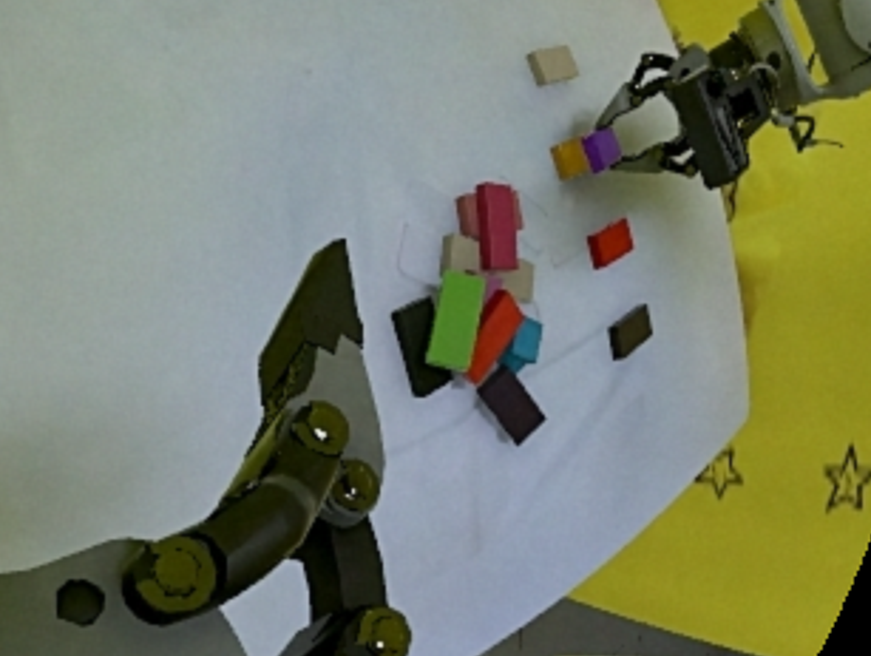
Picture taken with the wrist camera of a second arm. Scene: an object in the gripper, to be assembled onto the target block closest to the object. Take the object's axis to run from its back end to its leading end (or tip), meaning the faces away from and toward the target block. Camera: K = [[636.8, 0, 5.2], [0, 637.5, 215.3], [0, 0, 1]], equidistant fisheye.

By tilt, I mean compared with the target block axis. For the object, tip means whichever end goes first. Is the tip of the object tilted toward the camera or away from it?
toward

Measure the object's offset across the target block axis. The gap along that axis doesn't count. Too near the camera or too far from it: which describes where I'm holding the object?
Too near the camera.
